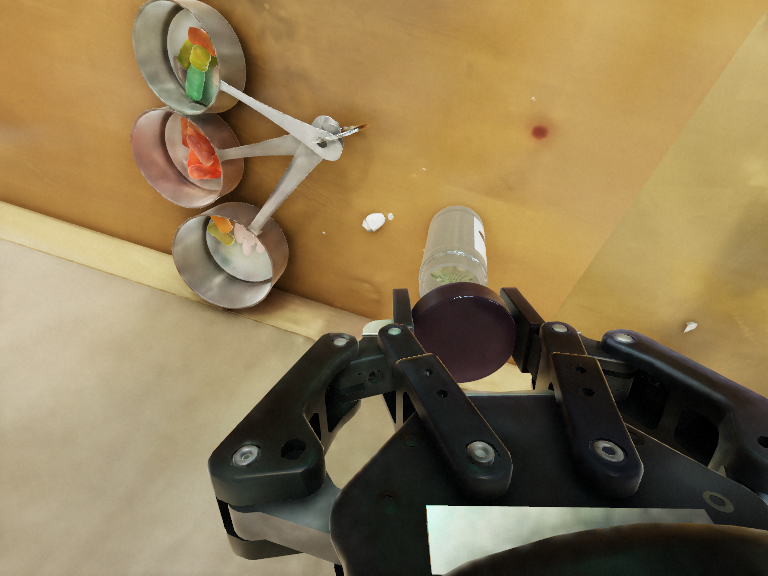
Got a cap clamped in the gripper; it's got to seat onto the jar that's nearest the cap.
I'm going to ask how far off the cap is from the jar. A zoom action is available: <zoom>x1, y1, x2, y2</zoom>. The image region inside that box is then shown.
<zoom>340, 130, 620, 410</zoom>
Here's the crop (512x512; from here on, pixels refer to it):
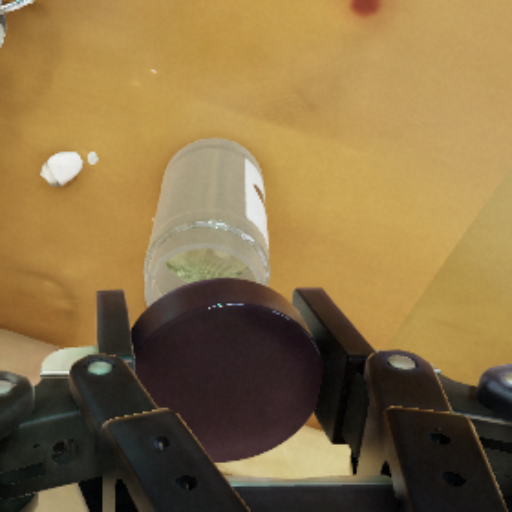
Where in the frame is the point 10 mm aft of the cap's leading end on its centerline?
[222, 384]
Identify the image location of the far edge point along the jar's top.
[201, 342]
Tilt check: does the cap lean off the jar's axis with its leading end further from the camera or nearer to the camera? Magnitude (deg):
5° further
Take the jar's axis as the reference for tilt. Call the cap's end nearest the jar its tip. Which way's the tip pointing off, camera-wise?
Away from the camera.
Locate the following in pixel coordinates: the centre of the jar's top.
[204, 295]
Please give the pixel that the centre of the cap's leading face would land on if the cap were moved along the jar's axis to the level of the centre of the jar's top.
[219, 246]
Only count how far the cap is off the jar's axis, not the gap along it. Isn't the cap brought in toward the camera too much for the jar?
Yes
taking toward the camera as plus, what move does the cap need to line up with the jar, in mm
-18 mm
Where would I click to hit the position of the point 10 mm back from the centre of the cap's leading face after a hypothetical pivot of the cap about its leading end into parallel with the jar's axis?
[214, 387]
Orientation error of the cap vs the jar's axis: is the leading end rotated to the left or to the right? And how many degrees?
11° left
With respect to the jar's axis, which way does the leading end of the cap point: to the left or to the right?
Left
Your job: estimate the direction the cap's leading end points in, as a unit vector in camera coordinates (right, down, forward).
[0.01, -0.48, 0.88]
